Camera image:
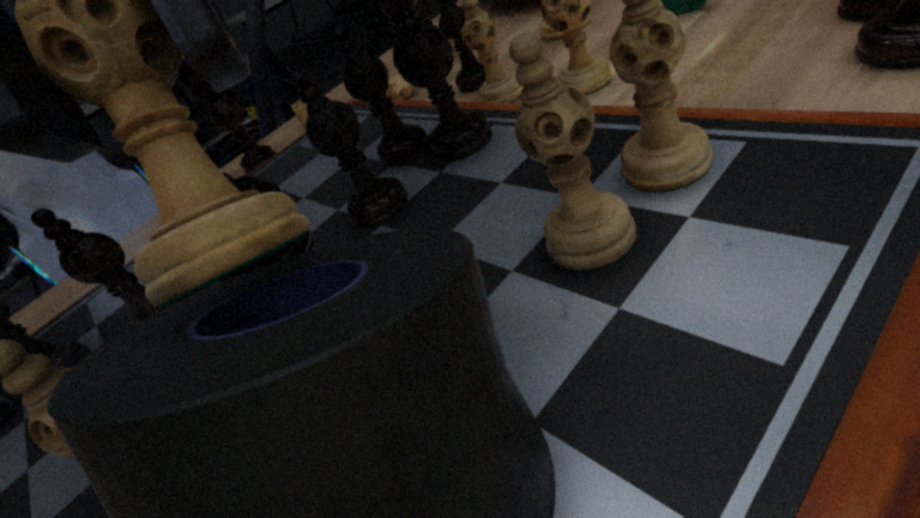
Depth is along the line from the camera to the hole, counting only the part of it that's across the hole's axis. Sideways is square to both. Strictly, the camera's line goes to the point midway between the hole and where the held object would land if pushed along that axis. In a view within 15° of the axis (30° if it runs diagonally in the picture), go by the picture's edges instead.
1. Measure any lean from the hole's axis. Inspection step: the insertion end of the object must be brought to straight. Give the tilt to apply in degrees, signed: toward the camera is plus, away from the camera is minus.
-8.7°
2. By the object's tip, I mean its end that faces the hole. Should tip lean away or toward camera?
away
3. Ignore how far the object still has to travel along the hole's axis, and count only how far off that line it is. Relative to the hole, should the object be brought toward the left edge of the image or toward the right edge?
It should be brought toward the right edge.
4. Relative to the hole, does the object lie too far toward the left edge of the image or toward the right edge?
It lies too far toward the left edge.
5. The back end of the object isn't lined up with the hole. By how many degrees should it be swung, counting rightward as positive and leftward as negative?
+7.9°
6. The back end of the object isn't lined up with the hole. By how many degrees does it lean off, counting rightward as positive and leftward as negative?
-7.9°
